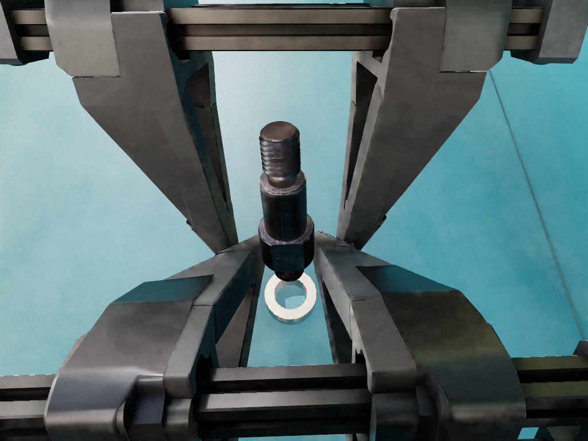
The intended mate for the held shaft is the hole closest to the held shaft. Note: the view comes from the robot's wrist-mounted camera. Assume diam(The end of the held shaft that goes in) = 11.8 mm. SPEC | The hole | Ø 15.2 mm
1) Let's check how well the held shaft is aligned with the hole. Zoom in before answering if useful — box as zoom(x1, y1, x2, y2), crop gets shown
zoom(220, 210, 380, 370)
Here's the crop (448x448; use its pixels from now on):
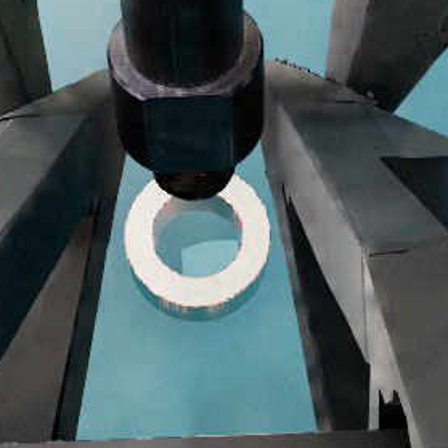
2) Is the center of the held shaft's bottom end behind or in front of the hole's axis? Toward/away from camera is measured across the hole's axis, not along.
in front
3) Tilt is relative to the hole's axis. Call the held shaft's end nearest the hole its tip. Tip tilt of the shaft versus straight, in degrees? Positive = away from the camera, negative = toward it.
-16°
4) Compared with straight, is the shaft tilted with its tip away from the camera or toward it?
It's tilted with its tip toward the camera.
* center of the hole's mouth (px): (197, 233)
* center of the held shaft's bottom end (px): (193, 172)
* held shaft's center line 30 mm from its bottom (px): (182, 25)
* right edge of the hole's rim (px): (242, 230)
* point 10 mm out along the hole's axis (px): (196, 213)
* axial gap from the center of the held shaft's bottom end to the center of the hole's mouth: 34.3 mm
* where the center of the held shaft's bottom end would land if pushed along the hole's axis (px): (197, 247)
